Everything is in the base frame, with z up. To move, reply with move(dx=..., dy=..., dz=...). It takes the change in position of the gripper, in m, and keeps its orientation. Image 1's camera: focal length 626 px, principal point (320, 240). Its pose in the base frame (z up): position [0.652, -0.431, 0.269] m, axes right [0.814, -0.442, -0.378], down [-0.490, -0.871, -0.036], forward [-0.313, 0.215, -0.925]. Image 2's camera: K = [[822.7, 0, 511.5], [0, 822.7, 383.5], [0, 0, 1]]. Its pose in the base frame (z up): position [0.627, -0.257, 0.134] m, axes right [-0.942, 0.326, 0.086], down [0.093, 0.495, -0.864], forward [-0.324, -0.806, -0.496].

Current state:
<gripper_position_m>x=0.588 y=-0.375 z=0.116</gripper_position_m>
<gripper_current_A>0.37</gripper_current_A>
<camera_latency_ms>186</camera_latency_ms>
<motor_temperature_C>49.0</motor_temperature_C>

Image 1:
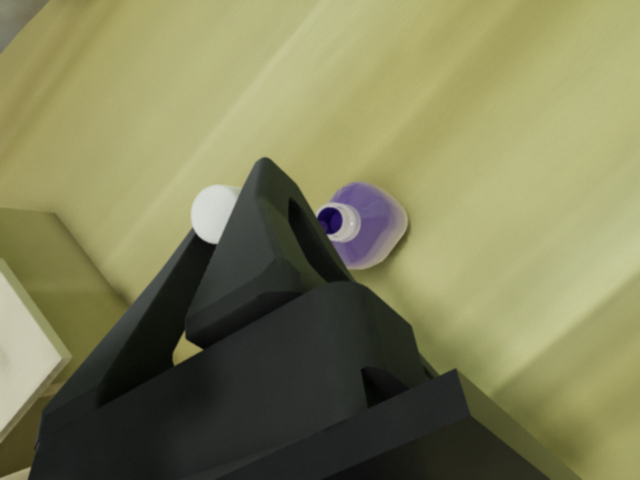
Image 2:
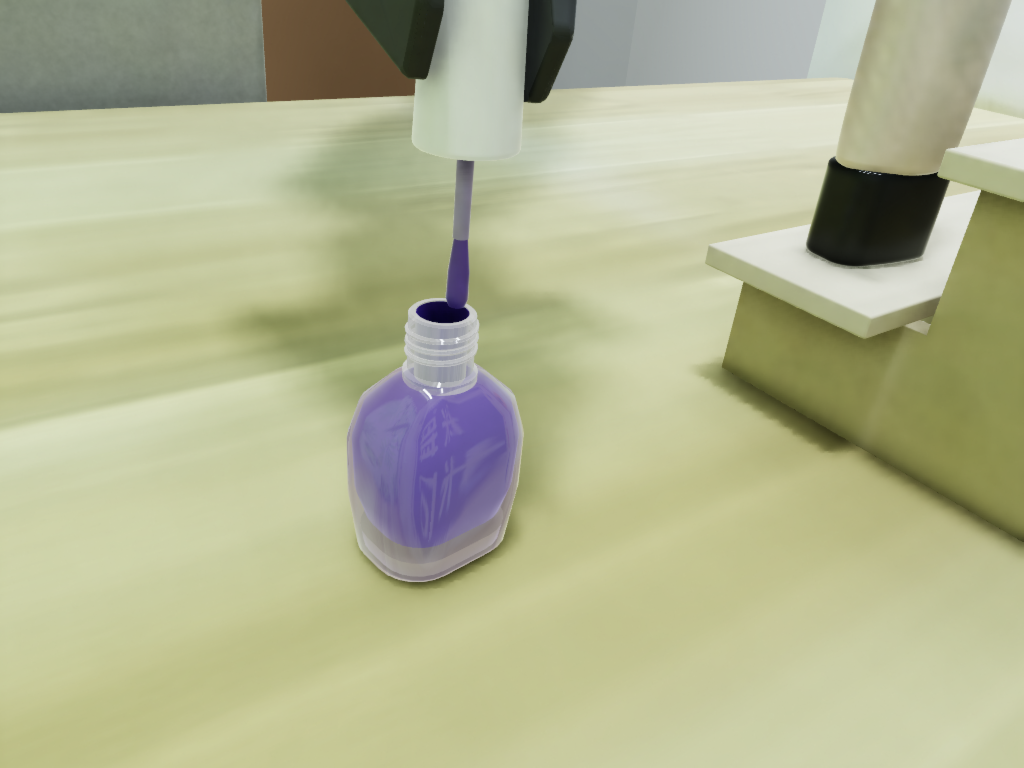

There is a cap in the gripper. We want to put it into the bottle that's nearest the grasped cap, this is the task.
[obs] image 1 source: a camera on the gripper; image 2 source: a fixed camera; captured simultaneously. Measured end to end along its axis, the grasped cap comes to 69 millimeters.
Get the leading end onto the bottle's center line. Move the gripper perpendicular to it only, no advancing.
move(dx=0.003, dy=0.001, dz=0.000)
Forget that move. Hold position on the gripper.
move(dx=0.000, dy=0.000, dz=0.000)
